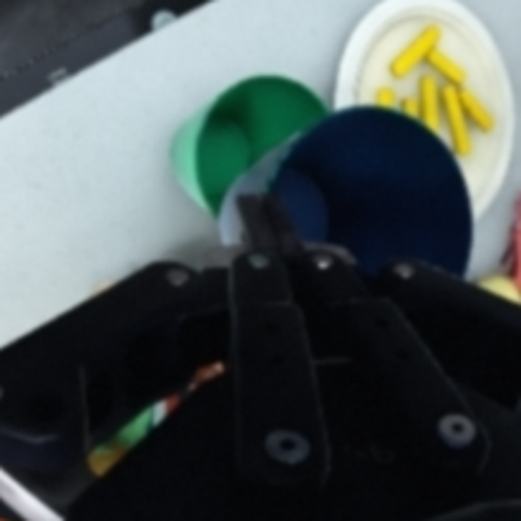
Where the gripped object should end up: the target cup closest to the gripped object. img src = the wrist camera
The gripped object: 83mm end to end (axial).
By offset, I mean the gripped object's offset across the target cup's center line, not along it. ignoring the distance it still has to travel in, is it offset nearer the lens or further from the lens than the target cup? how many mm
nearer the lens, 5.1 mm
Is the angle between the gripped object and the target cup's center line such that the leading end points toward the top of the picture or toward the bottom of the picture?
Down
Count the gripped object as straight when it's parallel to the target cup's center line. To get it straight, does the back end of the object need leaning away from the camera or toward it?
Away from the camera
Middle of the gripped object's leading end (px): (276, 221)
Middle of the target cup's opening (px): (273, 158)
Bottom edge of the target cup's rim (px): (258, 238)
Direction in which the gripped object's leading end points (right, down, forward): [-0.15, 0.00, 0.99]
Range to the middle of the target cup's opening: 27.9 cm
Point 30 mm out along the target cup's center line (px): (305, 161)
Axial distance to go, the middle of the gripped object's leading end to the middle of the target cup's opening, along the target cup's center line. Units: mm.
Hard to tell from this far: roughly 17 to 45 mm. A closer look would help.
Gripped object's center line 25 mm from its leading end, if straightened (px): (305, 230)
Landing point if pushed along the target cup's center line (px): (253, 215)
